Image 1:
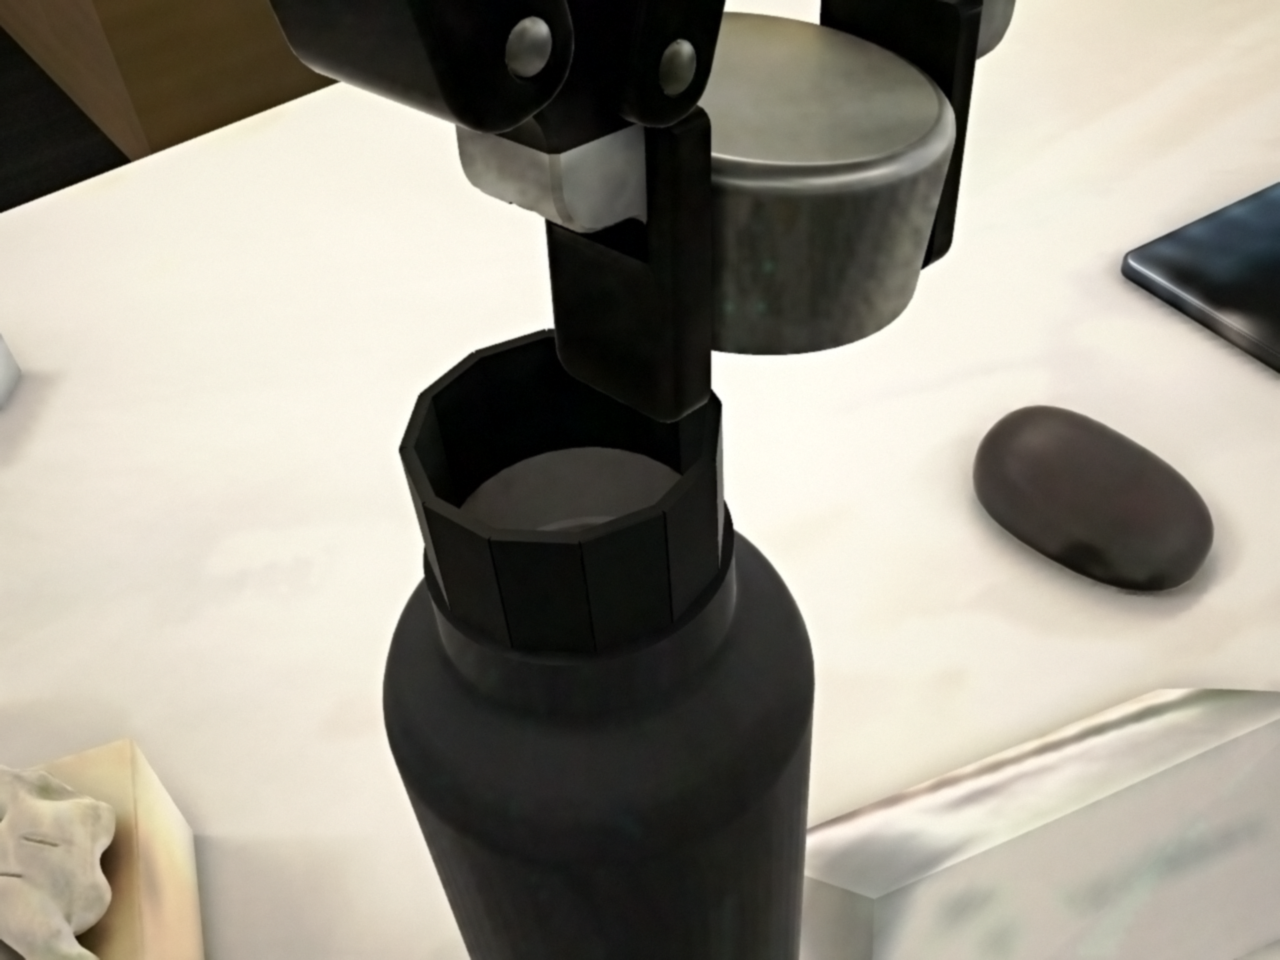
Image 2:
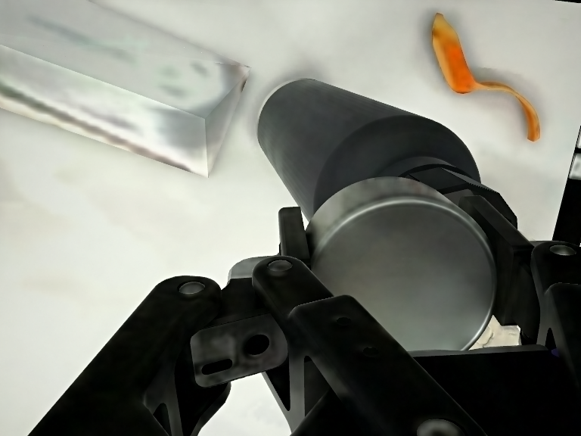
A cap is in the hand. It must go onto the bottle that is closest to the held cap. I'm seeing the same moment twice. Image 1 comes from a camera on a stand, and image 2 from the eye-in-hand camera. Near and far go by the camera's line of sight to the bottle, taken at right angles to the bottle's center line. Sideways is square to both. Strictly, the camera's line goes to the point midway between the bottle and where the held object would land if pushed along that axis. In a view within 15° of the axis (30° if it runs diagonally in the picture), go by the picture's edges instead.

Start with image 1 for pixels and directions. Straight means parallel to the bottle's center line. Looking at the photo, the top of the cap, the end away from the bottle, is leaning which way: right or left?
right
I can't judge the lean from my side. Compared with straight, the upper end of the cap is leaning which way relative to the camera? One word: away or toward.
away
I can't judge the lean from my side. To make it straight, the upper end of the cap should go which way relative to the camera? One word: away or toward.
toward
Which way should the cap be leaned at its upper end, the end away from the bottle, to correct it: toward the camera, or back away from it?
Toward the camera
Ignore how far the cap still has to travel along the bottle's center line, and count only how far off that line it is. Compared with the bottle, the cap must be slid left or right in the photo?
Left
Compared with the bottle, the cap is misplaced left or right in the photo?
Right
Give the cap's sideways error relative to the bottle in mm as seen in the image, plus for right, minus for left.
+25.3 mm
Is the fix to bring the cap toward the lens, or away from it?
Toward the lens, 16.5 mm.
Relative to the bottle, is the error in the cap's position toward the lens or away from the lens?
Away from the lens
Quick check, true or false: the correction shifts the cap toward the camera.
True
